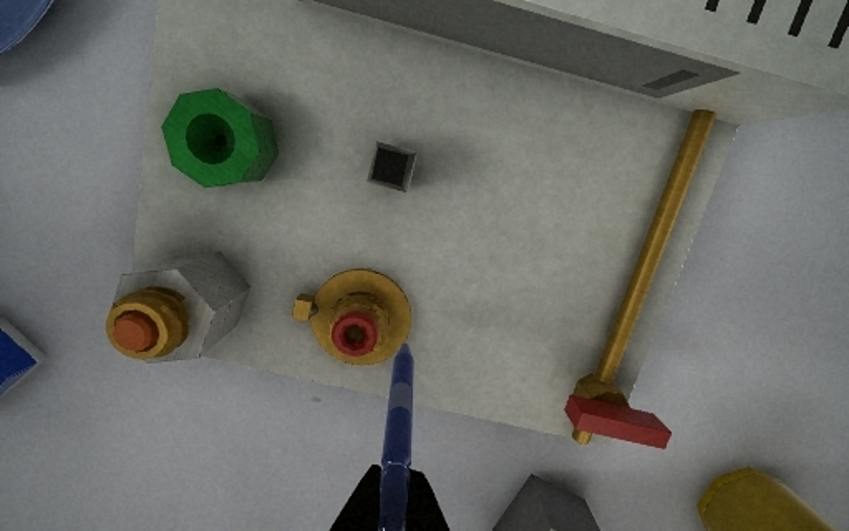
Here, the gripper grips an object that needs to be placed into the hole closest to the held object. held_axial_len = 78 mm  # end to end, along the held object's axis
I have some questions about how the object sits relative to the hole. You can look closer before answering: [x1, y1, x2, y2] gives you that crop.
[250, 240, 480, 470]
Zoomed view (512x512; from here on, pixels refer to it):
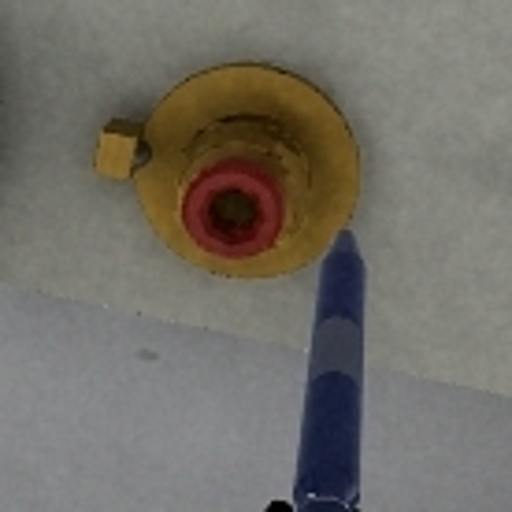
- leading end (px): (345, 237)
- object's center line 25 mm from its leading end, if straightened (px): (339, 308)
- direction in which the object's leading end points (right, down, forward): [-0.01, -0.33, 0.95]
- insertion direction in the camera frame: [-0.01, -0.22, 0.97]
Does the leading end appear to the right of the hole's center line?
yes
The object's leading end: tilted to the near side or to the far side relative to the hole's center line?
near side
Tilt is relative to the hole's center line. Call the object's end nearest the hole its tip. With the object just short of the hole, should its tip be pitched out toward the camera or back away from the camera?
Back away from the camera
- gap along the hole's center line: 1.7 mm
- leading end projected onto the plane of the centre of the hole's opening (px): (345, 233)
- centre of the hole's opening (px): (231, 215)
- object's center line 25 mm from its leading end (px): (339, 323)
